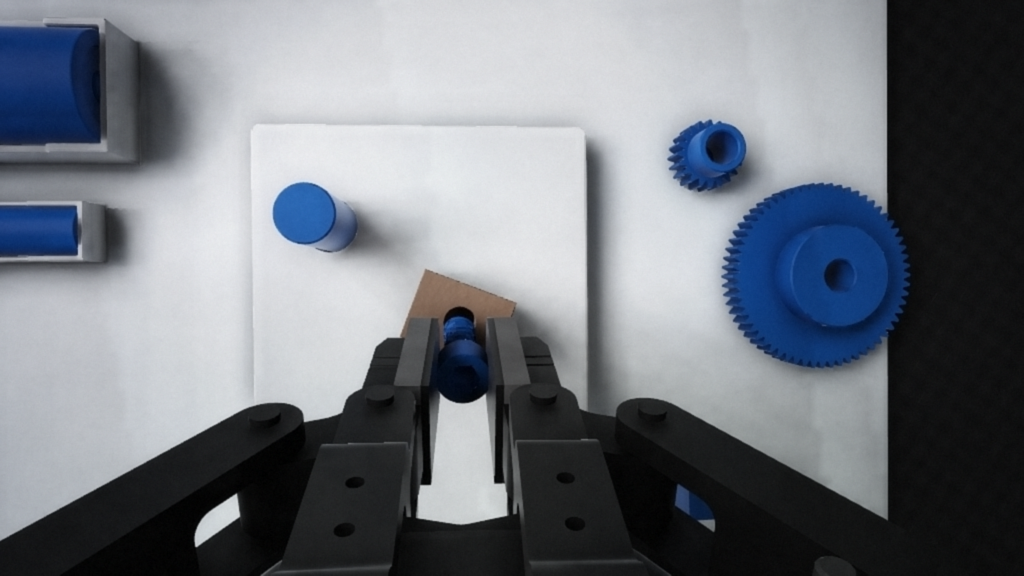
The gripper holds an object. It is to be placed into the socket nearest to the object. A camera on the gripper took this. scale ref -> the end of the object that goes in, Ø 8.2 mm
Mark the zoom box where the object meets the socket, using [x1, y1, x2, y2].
[400, 270, 510, 380]
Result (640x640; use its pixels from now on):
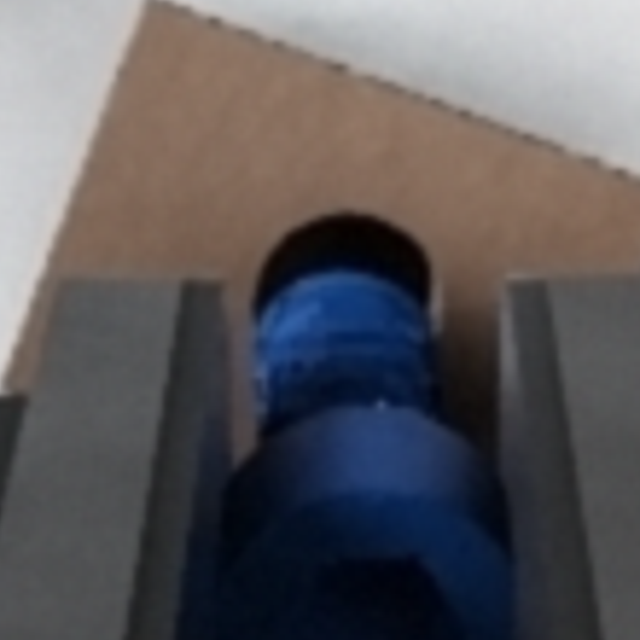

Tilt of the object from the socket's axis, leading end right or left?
Left

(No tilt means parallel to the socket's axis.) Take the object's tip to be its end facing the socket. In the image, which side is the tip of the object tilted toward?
Left

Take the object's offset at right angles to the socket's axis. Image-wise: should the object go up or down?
Up

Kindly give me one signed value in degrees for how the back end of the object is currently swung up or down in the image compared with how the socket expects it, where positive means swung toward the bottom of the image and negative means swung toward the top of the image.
+19°

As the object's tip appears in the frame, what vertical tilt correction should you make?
Tip tilted down
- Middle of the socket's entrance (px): [347, 307]
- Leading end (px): [344, 348]
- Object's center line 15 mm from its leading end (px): [357, 490]
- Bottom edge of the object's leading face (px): [343, 431]
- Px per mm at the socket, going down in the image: 21.3
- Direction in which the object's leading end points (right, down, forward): [-0.11, -0.34, 0.93]

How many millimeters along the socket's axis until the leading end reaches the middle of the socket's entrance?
Can't tell exactly when looking along the axis: about 0 to 18 mm. A side view would help.
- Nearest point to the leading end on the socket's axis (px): [348, 312]
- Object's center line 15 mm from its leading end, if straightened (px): [346, 375]
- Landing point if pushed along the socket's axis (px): [344, 342]
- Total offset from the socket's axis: 1.7 mm
